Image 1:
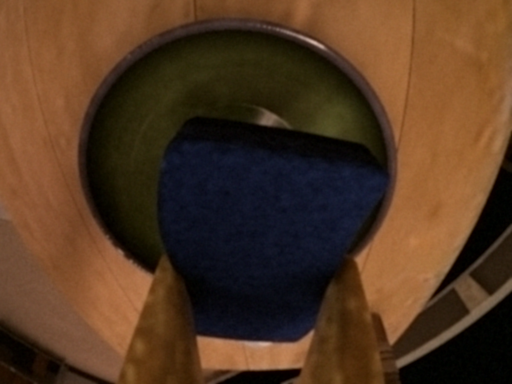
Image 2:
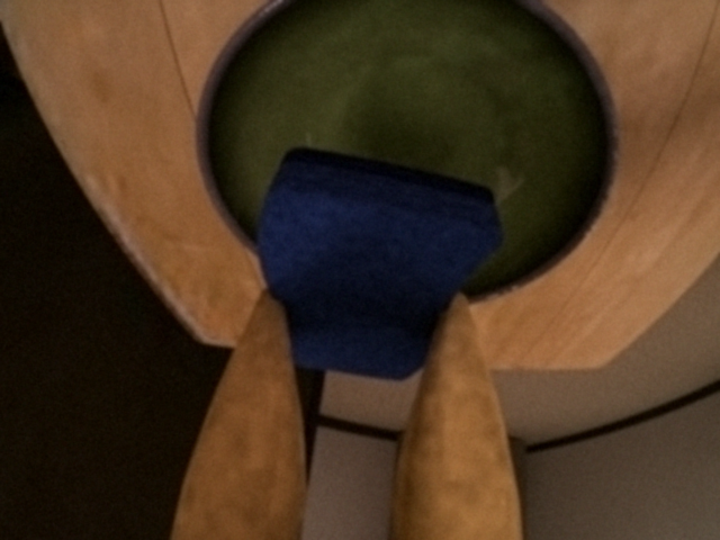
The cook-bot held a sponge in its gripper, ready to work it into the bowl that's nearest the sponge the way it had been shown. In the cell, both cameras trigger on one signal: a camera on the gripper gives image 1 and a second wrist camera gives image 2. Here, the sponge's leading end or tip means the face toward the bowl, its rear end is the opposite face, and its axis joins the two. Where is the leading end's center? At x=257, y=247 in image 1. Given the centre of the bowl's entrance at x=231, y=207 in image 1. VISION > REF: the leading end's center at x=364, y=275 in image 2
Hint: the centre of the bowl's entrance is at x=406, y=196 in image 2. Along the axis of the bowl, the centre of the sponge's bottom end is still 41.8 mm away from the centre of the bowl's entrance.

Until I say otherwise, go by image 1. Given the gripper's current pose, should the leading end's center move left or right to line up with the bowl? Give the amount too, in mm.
Left, 14.8 mm
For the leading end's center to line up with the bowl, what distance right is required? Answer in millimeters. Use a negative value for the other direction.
-14.8
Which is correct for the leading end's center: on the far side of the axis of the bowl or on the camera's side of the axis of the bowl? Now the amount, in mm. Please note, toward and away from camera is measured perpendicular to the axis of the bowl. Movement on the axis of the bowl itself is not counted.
Camera's side, 9.7 mm
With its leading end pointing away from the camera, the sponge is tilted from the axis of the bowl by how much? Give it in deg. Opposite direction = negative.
-1
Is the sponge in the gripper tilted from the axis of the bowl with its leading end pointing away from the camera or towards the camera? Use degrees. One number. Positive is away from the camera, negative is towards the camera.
-1
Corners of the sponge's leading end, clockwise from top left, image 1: x=167, y=116, x=372, y=135, x=305, y=311, x=191, y=305
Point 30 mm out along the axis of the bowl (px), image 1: x=226, y=242
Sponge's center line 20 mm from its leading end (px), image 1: x=257, y=283
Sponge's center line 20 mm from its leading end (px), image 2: x=359, y=317
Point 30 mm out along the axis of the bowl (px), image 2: x=405, y=243
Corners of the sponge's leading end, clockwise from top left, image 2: x=267, y=143, x=499, y=178, x=417, y=346, x=290, y=328
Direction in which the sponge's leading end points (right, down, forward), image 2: [0.11, -0.78, 0.61]
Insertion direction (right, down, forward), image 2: [0.11, -0.79, 0.60]
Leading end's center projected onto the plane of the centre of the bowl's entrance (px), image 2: x=373, y=206
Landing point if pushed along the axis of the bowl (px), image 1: x=257, y=195
